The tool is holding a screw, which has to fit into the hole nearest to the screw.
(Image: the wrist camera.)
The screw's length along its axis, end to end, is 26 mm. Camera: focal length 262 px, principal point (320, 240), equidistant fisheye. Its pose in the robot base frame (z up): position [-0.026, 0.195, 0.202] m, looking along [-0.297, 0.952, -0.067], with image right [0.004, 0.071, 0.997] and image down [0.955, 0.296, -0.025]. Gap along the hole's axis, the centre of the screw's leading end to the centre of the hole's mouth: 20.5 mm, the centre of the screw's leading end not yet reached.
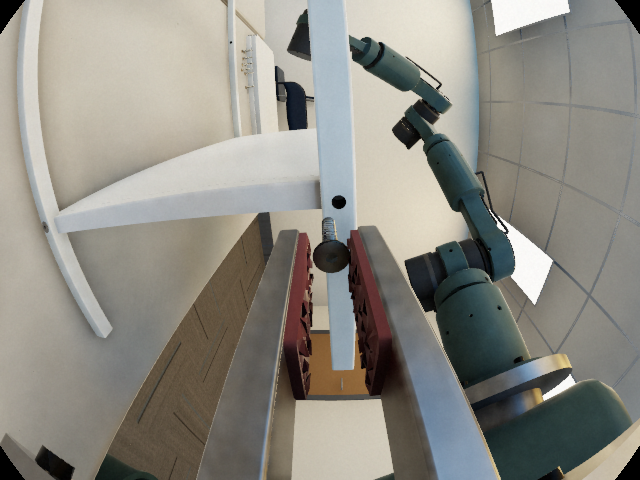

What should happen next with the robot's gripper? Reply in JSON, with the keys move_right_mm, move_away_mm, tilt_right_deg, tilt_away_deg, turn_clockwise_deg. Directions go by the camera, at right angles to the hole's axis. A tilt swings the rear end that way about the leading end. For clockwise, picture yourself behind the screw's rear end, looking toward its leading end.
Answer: {"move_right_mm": 4.2, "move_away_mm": -0.7, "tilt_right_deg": -3, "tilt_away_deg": 2, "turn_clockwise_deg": 0}
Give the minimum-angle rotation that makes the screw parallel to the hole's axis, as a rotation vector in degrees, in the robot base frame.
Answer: [2, 2, 2]
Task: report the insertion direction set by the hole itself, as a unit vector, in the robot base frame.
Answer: [-0.70, 0.71, 0.00]
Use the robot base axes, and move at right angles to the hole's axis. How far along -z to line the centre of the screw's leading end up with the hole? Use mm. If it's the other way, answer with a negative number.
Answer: -4.2
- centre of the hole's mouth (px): (338, 202)
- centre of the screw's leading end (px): (328, 222)
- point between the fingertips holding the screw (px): (329, 256)
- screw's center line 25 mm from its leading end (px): (331, 256)
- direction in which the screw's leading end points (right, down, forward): [-0.01, -0.43, 0.90]
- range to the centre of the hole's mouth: 11.4 cm
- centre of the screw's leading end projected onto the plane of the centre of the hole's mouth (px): (329, 203)
